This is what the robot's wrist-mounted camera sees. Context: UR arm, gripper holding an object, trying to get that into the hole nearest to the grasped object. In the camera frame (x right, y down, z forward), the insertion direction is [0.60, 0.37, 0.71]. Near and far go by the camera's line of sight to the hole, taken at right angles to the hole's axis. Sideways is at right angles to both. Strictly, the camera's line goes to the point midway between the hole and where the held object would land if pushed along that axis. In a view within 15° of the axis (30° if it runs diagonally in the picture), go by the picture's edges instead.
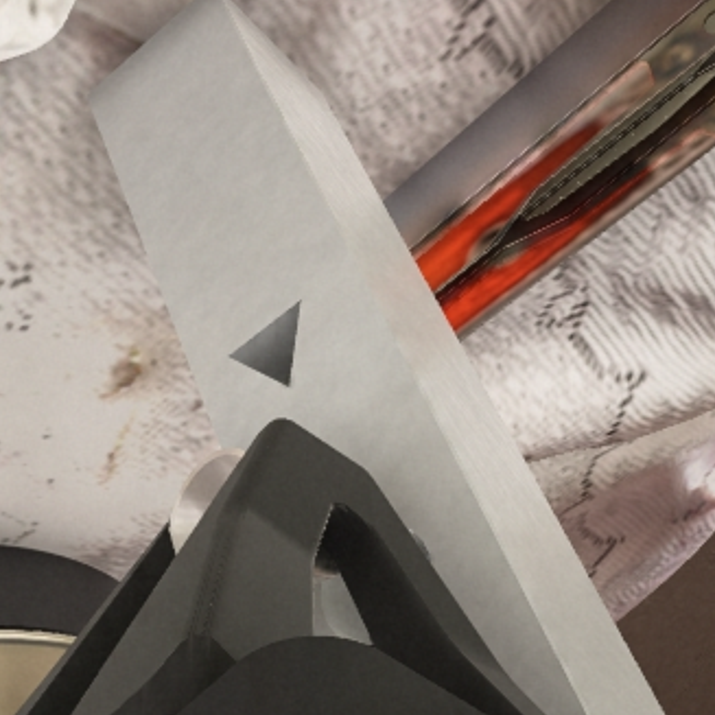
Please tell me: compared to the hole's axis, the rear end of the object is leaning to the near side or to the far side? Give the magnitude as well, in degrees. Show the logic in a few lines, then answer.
If it were straight, the object would be seen about 39° from end-on
It's seen about 47° from end-on
Its rear end leans 47 - 39 = 8° to the far side, so its leading end points to the near side
So: far side, 8°
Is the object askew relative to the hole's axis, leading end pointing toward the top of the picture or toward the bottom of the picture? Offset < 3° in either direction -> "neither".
up
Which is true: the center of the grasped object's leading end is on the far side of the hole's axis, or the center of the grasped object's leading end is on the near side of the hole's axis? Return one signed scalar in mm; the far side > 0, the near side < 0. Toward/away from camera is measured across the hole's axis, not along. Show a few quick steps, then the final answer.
Leading end at [330, 558], hole at [375, 583]
Gap along the axis ≈ 12.0 mm
Pushed straight in, it lands at [382, 590]
Its miss has a component of 10.0 px to the near side
Scale that way ≈ 6.5 px/mm
Offset = 10.0 / 6.5 = 1.5 mm
So: -1.5
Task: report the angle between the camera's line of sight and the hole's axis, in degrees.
37°
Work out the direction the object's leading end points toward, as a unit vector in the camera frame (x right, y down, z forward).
[0.73, 0.30, 0.61]
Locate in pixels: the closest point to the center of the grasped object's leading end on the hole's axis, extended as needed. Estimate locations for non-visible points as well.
[323, 551]
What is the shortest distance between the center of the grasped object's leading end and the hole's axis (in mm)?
1.6 mm
